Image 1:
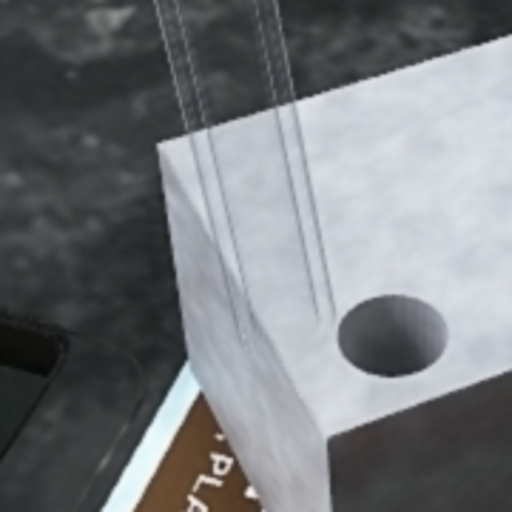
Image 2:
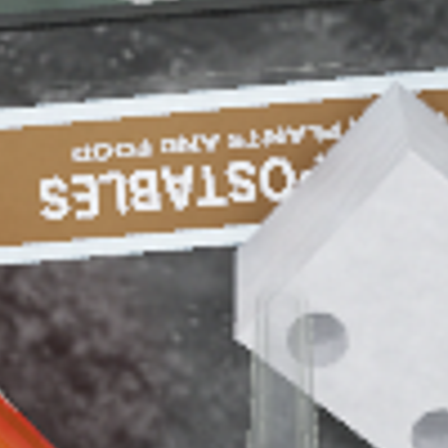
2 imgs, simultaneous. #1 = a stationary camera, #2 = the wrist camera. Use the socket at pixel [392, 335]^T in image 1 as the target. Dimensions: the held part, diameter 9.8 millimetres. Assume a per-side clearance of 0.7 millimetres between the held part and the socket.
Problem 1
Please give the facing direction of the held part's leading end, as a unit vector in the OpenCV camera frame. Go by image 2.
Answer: [0.02, -0.17, 0.99]
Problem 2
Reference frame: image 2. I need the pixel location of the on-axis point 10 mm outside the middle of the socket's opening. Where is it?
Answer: (319, 366)
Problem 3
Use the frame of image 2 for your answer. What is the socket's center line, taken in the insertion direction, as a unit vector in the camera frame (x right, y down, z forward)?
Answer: [0.00, -0.26, 0.96]
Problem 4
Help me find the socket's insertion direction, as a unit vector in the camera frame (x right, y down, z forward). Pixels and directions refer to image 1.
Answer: [0.00, 0.68, 0.73]
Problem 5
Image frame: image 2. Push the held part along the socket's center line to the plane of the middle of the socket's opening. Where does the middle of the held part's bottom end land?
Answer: (281, 297)
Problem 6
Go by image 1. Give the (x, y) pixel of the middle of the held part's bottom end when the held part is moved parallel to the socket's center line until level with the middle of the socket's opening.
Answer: (289, 354)
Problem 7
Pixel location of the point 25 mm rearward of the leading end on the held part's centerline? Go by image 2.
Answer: (282, 362)
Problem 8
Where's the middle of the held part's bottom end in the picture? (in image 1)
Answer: (286, 324)
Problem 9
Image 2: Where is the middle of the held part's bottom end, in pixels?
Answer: (282, 308)
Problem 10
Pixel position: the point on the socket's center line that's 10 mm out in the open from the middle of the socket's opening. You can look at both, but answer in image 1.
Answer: (390, 264)
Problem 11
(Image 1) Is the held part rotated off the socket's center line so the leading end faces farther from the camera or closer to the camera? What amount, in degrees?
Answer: 1.9 degrees closer
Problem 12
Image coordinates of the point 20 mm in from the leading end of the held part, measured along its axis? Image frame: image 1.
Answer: (252, 170)
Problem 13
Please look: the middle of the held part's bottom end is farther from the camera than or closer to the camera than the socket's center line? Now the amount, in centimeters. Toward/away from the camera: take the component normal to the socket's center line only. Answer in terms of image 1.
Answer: 0.17 cm closer
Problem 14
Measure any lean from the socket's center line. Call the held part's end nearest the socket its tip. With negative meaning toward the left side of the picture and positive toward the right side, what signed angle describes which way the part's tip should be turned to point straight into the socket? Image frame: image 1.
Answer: -5.3°
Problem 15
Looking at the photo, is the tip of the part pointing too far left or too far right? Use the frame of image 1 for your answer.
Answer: It's pointing too far right.
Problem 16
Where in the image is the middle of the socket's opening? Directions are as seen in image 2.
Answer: (317, 340)
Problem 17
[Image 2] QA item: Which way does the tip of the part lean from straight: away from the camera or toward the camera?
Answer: The tip leans 5.6° away from the camera.
